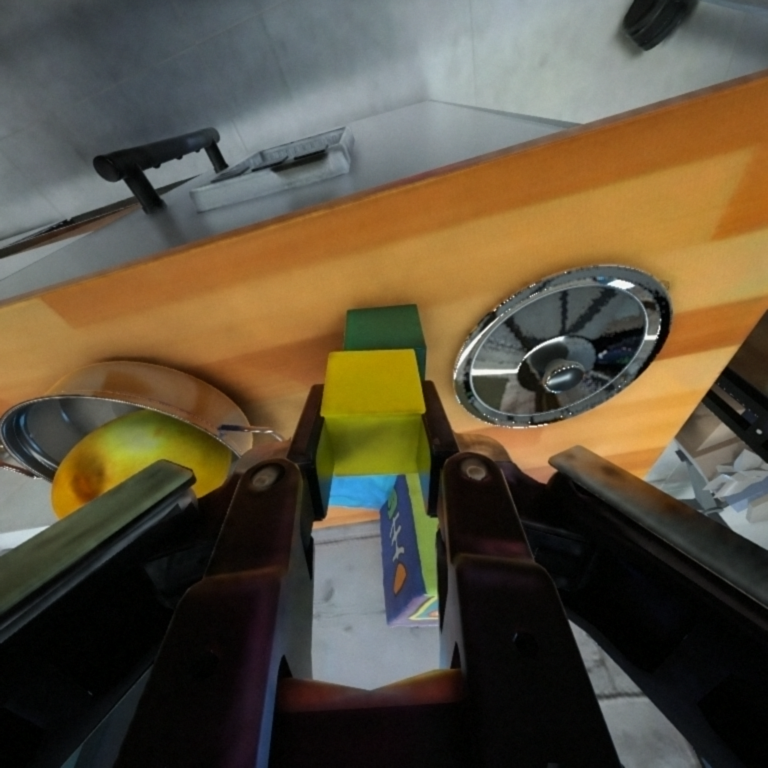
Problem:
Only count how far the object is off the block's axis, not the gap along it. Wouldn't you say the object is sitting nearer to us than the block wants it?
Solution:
Yes
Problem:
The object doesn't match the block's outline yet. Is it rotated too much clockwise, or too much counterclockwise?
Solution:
It's rotated too much clockwise.
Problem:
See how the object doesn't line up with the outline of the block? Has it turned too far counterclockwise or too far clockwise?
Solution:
clockwise
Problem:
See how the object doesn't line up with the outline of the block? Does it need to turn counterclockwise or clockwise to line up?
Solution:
counterclockwise
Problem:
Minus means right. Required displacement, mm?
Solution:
-5.0 mm
